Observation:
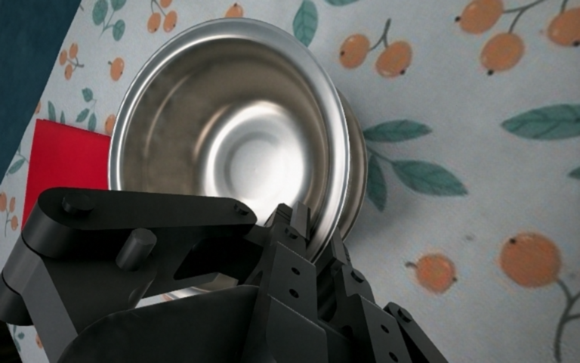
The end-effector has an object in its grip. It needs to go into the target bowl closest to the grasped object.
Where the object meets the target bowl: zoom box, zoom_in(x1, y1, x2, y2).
zoom_in(120, 0, 480, 360)
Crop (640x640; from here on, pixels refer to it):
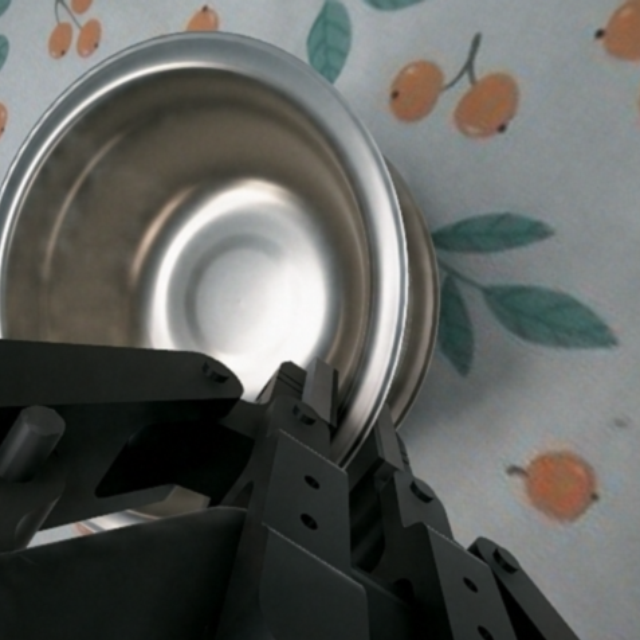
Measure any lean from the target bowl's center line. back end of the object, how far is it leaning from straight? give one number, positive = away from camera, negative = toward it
-6°
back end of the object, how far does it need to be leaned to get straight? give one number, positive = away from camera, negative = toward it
+6°
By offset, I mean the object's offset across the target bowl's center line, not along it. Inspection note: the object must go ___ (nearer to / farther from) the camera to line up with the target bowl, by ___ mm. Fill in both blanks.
Farther from, 6.3 mm
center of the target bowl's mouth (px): [255, 304]
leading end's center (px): [242, 301]
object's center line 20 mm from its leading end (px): [208, 297]
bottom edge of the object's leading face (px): [230, 410]
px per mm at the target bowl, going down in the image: 2.9
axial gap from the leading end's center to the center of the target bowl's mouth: 16.1 mm
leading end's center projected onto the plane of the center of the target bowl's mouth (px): [270, 304]
